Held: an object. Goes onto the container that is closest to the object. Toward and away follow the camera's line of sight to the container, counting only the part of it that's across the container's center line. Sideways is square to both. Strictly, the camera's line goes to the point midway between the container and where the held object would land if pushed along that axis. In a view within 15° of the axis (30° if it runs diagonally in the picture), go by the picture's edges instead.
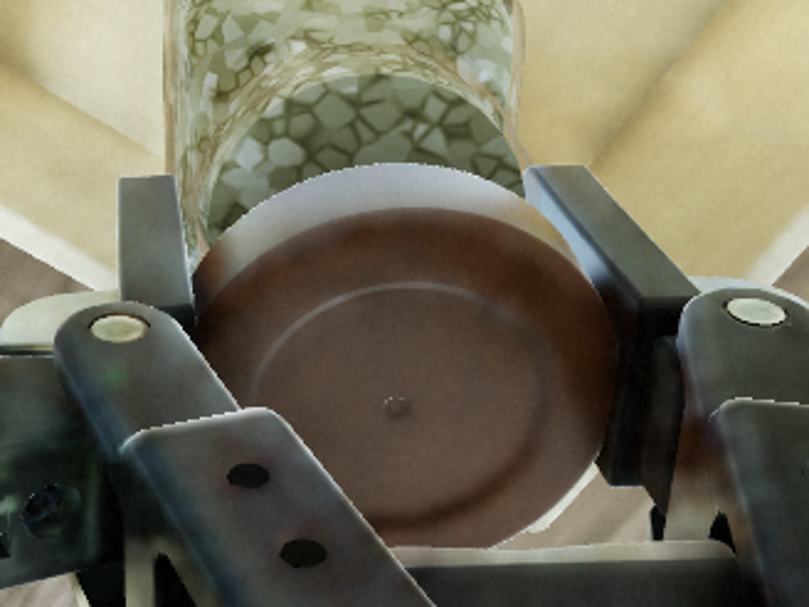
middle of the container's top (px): x=366, y=228
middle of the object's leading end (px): x=378, y=348
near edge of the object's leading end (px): x=315, y=173
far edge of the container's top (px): x=416, y=369
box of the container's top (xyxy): [195, 66, 540, 376]
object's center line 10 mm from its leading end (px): x=394, y=401
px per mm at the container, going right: 9.5
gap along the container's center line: 4 mm
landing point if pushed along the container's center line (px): x=372, y=329
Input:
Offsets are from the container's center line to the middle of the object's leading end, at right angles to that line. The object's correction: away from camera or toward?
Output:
Toward the camera.
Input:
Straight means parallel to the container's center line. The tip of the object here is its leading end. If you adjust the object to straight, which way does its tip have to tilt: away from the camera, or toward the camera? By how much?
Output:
Away from the camera, 4 degrees
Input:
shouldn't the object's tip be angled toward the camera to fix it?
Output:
no
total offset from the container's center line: 12 mm
